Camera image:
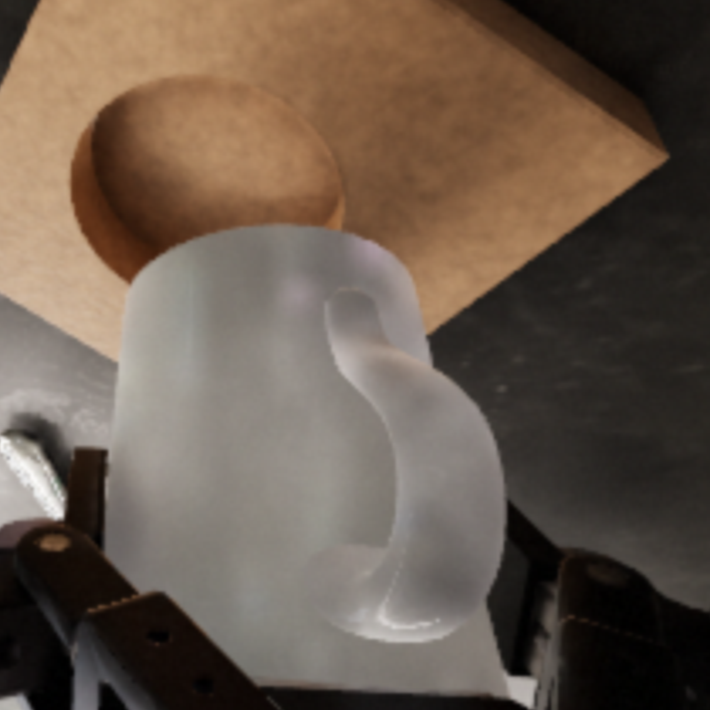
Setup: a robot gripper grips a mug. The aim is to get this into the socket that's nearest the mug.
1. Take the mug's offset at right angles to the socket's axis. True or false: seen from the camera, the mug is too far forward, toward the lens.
False
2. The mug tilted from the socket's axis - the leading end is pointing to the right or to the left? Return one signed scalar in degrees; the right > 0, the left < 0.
-14
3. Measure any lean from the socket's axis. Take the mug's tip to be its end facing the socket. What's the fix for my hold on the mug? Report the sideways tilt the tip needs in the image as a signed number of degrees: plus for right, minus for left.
14°
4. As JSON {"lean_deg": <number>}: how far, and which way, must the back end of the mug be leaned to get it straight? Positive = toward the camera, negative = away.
{"lean_deg": 18}
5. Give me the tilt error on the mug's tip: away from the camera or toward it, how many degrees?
Toward the camera, 18°
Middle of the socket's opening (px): (199, 206)
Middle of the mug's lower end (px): (264, 301)
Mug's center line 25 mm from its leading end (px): (269, 402)
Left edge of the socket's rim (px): (69, 174)
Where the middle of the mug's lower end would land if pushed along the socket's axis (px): (278, 233)
